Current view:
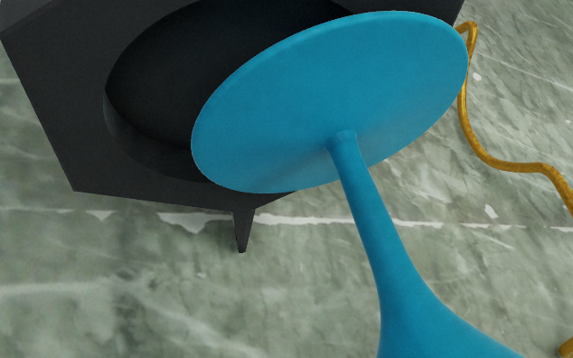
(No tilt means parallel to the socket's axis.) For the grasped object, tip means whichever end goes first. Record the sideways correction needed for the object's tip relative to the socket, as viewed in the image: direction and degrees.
Right, 3°
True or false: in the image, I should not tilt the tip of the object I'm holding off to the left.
True
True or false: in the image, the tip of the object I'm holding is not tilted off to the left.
False
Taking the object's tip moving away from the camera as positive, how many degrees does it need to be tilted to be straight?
7°
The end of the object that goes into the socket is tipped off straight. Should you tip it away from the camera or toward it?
away
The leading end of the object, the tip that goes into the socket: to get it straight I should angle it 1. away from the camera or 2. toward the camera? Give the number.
1
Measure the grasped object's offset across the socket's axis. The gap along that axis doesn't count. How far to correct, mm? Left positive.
21 mm
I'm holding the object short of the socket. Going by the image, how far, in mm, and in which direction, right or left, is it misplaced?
21 mm, right
